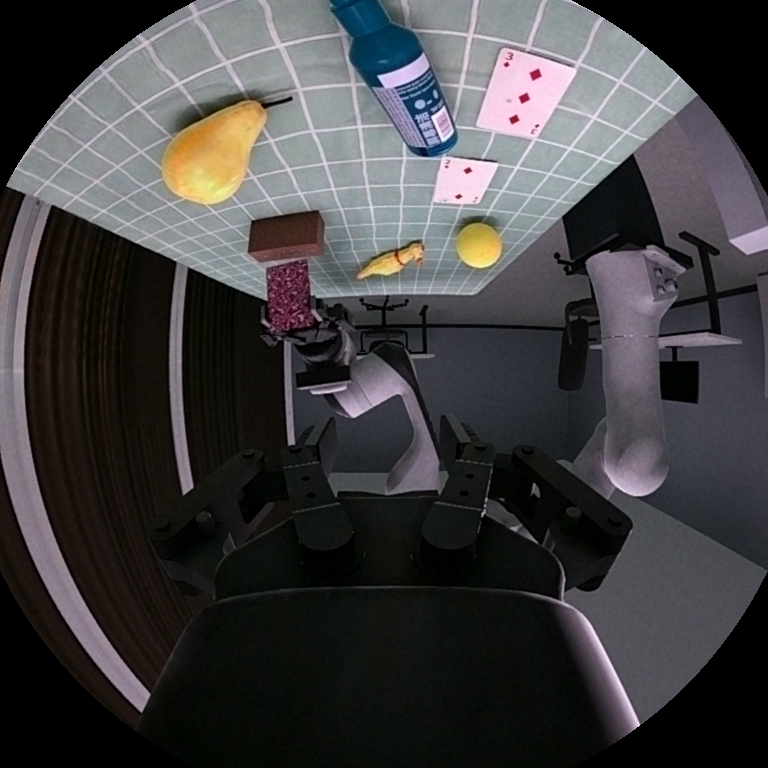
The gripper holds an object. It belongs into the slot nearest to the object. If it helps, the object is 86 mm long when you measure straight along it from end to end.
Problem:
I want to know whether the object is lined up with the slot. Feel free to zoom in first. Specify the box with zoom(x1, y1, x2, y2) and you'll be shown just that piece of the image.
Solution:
zoom(210, 220, 350, 360)
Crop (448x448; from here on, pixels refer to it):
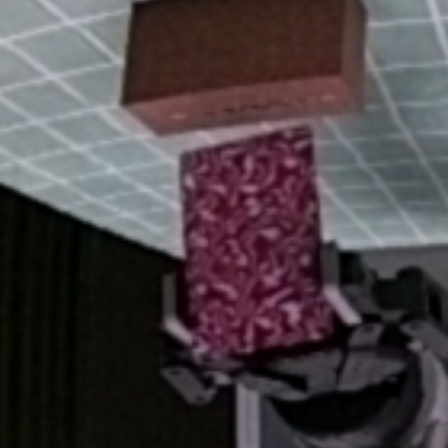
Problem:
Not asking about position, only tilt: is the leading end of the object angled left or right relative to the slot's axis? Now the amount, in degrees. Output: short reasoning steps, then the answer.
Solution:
Leading end at (243, 136)
50 mm back along its center line: (253, 256)
If it were straight, that would be at (238, 257)
The difference has a component of 14.6 px right
At about 2.58 px/mm, that's 14.6 / 2.58 = 5.7 mm
Its rear end leans asin(5.7 / 50) = 7° that way, so its leading end points left
Final answer: Left, 7 degrees
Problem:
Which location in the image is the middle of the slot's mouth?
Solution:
(251, 107)
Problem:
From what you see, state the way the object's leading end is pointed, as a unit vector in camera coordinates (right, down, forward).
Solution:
[-0.14, -0.99, -0.05]
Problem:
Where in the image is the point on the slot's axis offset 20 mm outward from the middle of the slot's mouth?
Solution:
(248, 153)
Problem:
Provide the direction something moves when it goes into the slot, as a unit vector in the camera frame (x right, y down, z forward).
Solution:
[-0.02, -1.00, -0.04]
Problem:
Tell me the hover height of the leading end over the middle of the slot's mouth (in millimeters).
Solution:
15.6 mm
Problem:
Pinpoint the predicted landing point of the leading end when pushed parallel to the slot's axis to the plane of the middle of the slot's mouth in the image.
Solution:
(246, 101)
